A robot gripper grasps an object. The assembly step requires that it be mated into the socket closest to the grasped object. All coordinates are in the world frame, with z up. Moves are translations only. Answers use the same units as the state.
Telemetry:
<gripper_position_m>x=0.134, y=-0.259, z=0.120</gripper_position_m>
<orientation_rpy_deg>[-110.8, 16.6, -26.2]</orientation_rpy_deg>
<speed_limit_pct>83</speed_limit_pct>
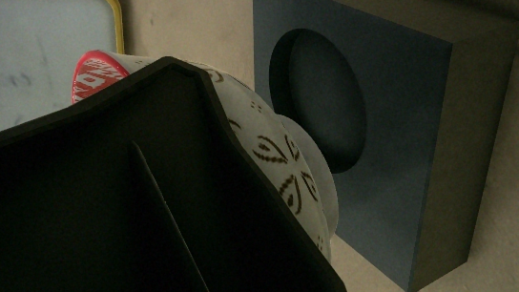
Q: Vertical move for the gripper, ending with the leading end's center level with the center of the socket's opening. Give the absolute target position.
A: x=0.134, y=-0.259, z=0.089
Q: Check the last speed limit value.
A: 83%
